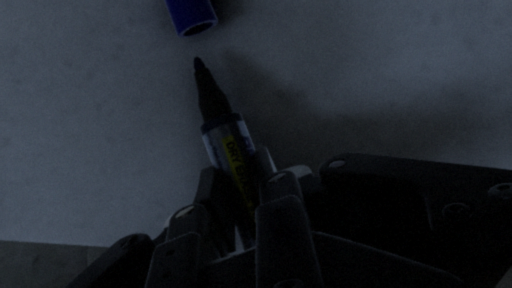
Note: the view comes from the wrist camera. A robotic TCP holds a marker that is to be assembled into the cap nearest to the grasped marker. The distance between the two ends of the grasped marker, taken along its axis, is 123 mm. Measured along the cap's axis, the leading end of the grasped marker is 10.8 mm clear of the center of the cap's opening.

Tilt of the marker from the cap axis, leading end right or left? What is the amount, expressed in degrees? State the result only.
1.1° right
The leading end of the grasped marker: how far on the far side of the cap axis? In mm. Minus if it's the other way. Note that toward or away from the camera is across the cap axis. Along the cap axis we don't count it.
-0.5
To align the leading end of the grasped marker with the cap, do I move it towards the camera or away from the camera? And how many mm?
0.5 mm away
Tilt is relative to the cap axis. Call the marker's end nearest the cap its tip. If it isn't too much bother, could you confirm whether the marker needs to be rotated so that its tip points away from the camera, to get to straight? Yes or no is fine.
No
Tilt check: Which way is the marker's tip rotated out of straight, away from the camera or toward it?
The tip is rotated 13.1° away from the camera.
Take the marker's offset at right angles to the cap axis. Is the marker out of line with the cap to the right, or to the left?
left
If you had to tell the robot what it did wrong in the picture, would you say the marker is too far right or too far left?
I'd say it's too far left.
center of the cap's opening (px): (198, 29)
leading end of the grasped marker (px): (195, 57)
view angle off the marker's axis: 66.3°
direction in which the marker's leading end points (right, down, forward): [-0.36, -0.92, 0.17]
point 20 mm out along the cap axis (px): (215, 72)
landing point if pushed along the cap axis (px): (186, 33)
